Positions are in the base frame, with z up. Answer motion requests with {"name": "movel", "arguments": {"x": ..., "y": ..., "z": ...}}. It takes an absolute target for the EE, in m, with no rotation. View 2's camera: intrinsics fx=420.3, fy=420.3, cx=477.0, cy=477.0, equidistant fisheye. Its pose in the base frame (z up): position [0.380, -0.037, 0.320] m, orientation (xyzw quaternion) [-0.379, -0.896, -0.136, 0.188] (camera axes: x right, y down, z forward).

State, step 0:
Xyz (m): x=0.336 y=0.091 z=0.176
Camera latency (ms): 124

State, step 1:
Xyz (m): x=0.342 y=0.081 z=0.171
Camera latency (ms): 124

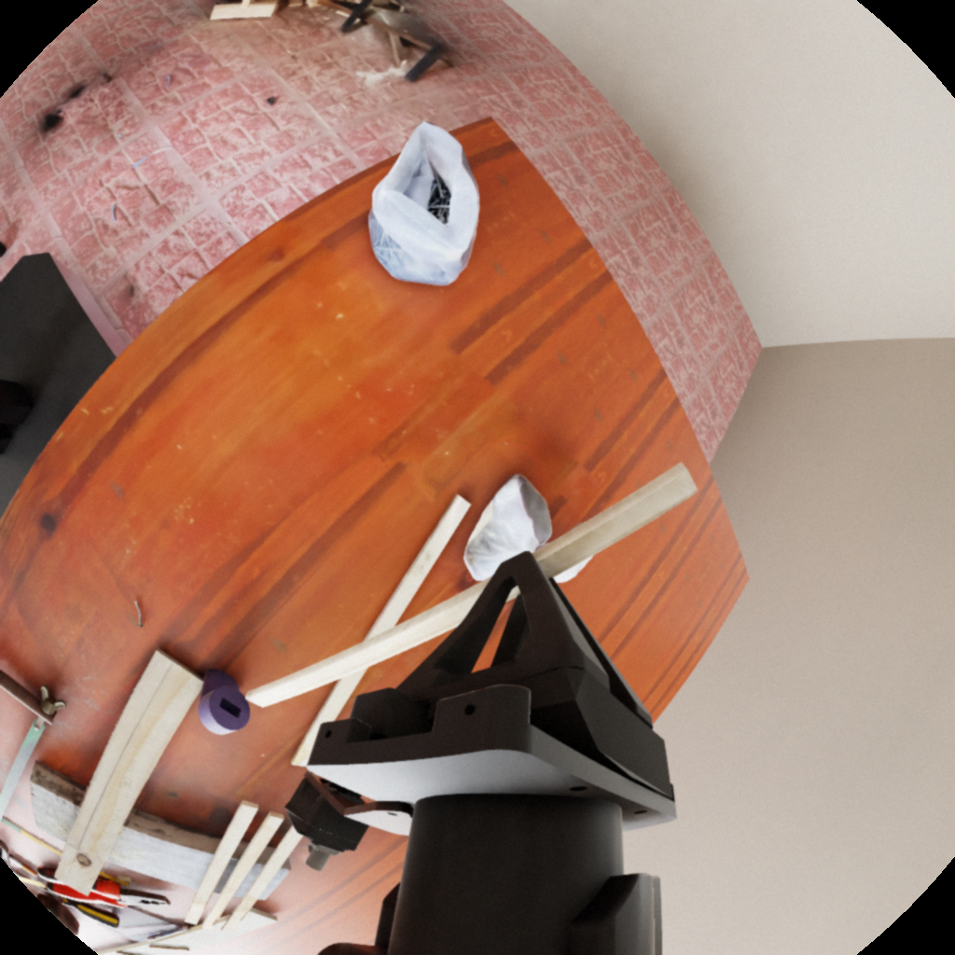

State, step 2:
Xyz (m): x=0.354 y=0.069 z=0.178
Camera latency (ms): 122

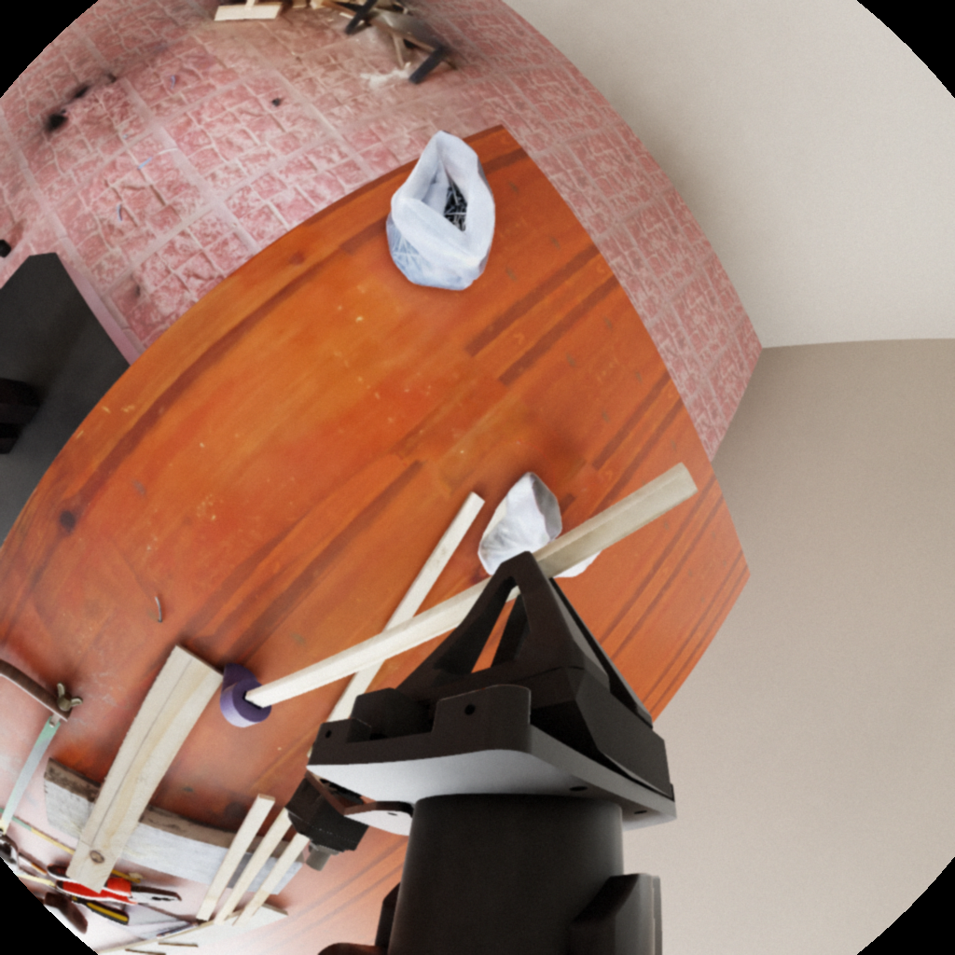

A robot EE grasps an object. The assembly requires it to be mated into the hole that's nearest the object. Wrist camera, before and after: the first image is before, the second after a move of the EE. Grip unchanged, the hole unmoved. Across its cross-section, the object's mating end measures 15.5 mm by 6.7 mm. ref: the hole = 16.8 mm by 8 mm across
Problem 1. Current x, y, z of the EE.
x=0.354 y=0.069 z=0.178
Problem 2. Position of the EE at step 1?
x=0.342 y=0.081 z=0.171
